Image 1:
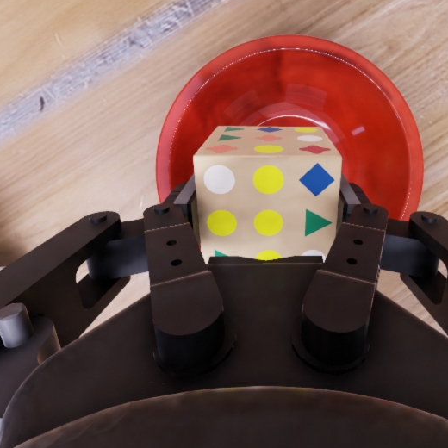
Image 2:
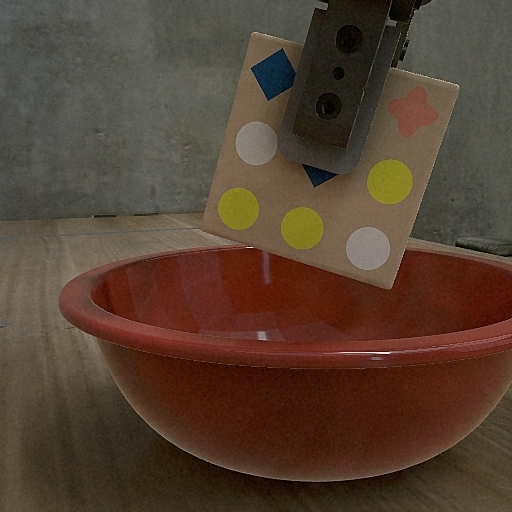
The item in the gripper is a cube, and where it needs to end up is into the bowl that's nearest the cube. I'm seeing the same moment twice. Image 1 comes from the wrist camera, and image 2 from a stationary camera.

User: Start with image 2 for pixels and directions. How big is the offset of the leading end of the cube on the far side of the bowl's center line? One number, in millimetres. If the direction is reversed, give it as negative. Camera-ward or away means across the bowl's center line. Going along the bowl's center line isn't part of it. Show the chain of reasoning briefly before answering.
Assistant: Leading end at [303, 247], bowl at [305, 275]
Gap along the axis ≈ 12.0 mm
Pushed straight in, it lands at [303, 283]
Its miss has a component of 7.9 px nearer to the camera
Scale that way ≈ 0.6 px/mm
Offset = 7.9 / 0.6 = 13.2 mm
Answer: -13.2

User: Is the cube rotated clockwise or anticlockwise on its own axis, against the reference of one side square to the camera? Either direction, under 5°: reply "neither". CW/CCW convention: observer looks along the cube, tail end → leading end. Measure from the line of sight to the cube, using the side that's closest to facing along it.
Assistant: neither

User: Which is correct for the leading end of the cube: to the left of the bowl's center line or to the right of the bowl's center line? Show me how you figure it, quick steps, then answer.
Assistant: Leading end at [303, 247], bowl at [305, 275]
Gap along the axis ≈ 12.0 mm
Pushed straight in, it lands at [303, 283]
Its miss has a component of 2.1 px to the left
Scale that way ≈ 2.95 px/mm
Offset = 2.1 / 2.95 = 0.7 mm
Answer: Left

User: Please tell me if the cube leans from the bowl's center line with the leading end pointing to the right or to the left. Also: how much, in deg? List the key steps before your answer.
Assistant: Leading end at [303, 247]
20 mm back along its center line: [321, 187]
If it were straight, that would be at [303, 185]
The difference has a component of 17.7 px to the right
At about 3.14 px/mm, that's 17.7 / 3.14 = 5.6 mm
Its tail end leans asin(5.6 / 20) = 16° that way, so its leading end points to the left
Answer: 16° left

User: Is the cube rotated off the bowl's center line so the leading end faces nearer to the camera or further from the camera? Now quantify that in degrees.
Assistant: 1° further
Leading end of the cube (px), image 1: [269, 174]
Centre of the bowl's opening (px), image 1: [291, 172]
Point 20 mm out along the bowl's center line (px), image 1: [293, 174]
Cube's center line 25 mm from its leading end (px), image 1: [269, 192]
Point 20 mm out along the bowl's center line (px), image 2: [305, 218]
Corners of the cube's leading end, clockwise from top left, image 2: [198, 231], [241, 214], [385, 259], [390, 292]
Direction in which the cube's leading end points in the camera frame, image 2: [-0.27, 0.94, 0.20]
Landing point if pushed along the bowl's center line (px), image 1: [270, 173]

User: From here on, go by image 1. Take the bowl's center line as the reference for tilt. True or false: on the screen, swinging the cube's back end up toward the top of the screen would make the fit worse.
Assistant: False
